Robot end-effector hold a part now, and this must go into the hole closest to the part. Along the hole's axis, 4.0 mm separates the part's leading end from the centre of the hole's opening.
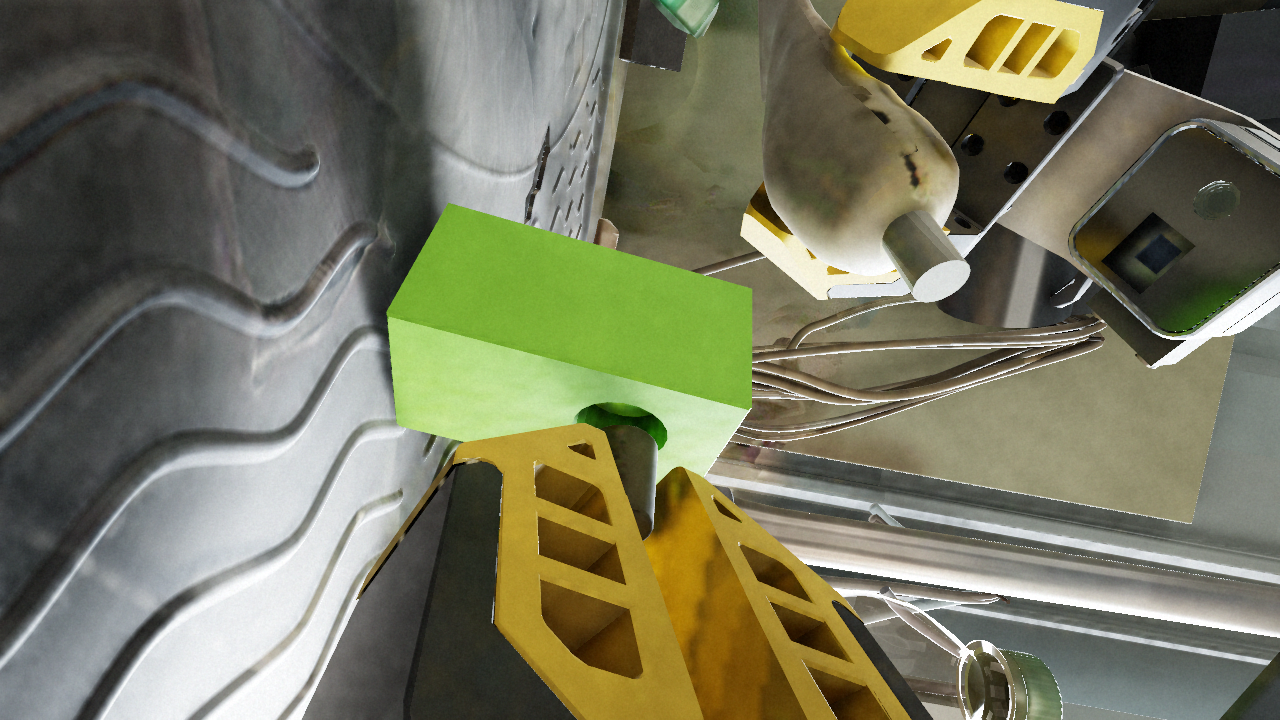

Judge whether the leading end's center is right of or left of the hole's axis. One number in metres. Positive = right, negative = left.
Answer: 0.001
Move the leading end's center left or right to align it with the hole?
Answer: left
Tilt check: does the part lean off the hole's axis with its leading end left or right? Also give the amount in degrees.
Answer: left, 4°
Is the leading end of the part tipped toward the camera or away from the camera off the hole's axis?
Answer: away
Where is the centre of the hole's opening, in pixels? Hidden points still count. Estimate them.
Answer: (619, 431)
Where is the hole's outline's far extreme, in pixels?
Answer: (615, 457)
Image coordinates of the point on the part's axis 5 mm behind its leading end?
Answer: (620, 468)
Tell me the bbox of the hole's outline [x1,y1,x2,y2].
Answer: [572, 402, 667, 458]
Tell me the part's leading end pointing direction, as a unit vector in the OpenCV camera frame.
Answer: [0.03, -0.65, 0.76]
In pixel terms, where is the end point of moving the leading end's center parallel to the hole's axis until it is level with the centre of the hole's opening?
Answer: (624, 430)
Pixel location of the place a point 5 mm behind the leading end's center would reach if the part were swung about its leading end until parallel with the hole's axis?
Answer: (618, 470)
